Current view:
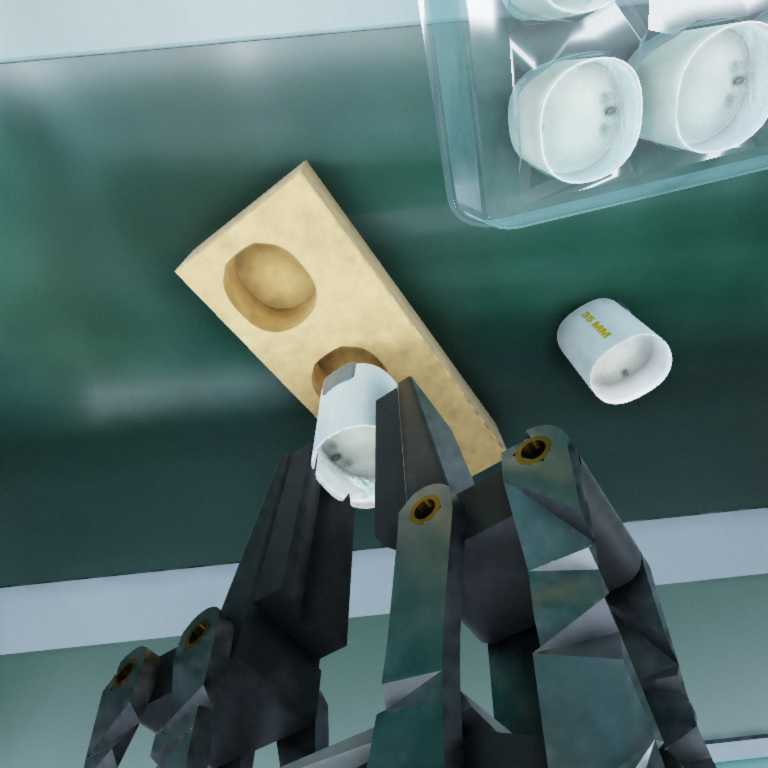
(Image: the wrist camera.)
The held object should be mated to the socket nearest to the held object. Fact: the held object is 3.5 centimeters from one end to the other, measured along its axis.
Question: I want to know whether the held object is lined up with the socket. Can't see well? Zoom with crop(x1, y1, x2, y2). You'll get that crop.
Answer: crop(250, 290, 490, 530)
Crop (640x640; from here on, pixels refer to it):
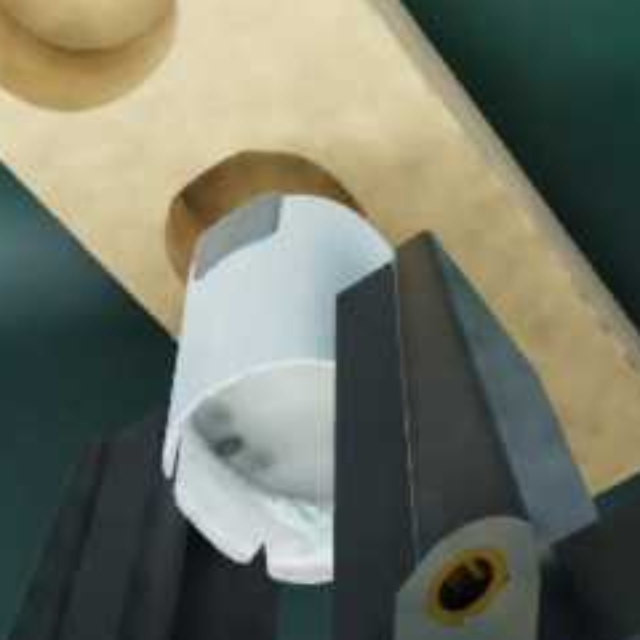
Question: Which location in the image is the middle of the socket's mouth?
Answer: x=271, y=247
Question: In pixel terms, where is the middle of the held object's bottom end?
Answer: x=301, y=291
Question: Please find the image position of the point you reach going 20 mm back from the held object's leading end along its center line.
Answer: x=303, y=386
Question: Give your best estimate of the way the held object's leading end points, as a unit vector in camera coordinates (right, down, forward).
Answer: [-0.05, -0.52, 0.86]
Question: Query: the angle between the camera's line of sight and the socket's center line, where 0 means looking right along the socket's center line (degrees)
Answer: 31
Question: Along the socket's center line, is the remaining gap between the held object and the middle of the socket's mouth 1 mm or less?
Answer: No
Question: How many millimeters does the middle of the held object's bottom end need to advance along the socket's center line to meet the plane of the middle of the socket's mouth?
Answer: 22.0 mm
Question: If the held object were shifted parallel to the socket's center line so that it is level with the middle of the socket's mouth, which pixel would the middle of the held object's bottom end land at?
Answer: x=297, y=205
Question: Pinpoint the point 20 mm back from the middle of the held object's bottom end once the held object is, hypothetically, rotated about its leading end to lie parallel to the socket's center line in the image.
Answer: x=306, y=387
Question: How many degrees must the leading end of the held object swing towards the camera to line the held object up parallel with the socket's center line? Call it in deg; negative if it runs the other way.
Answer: 1
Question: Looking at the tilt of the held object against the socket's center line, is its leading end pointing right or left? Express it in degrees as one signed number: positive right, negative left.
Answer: 1
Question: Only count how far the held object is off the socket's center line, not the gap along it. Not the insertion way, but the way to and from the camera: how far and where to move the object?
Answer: 6.8 mm farther from the camera
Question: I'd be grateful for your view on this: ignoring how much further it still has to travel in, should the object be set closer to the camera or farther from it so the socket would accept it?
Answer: farther
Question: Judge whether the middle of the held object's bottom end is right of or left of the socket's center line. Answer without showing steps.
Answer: Right
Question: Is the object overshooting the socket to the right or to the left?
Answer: right
